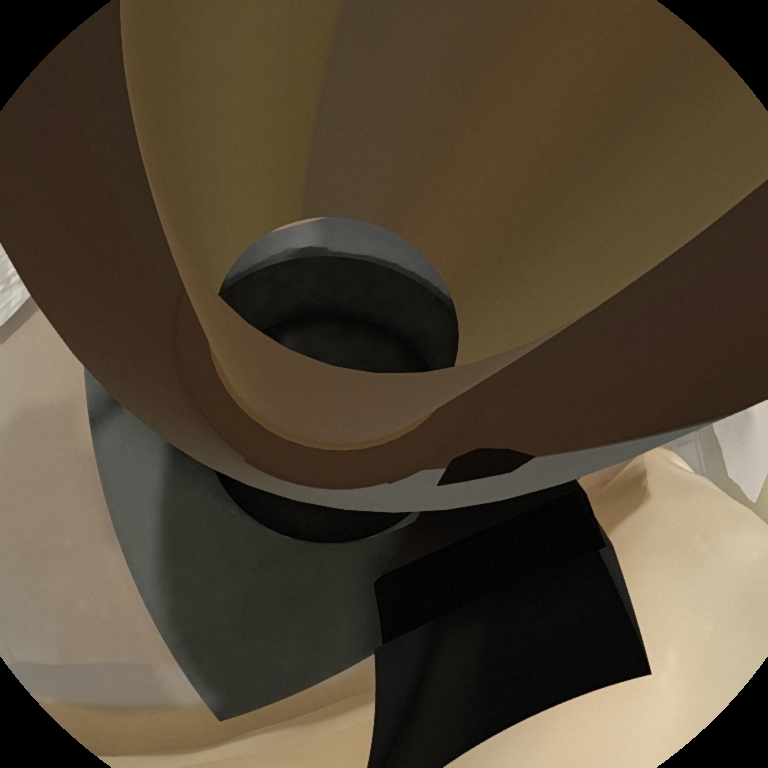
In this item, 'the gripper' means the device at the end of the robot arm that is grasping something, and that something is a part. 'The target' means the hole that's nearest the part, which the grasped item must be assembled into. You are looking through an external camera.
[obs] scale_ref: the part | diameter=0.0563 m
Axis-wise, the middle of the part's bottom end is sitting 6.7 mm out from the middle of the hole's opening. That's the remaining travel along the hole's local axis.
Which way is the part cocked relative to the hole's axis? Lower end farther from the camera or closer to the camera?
farther
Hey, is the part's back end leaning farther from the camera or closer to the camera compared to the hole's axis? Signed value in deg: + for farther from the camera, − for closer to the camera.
-14
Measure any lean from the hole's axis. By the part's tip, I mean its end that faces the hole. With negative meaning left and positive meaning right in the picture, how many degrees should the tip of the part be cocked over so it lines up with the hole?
5°
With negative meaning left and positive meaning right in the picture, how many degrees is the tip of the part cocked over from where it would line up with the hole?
-5°
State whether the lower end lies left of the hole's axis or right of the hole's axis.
right
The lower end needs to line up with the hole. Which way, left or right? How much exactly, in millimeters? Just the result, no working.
left, 1.0 mm
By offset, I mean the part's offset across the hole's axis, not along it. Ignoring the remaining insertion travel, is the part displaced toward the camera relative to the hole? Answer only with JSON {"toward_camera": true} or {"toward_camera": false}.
{"toward_camera": false}
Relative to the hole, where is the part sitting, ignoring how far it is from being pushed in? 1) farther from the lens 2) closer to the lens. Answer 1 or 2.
1
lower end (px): x=341, y=312
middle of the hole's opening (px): x=330, y=365
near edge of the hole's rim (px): x=321, y=543
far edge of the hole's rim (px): x=342, y=256
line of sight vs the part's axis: 28 degrees
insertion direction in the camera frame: [-0.17, 0.47, 0.87]
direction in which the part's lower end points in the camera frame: [-0.26, 0.24, 0.94]
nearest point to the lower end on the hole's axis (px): x=332, y=343
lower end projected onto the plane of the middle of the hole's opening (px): x=339, y=336
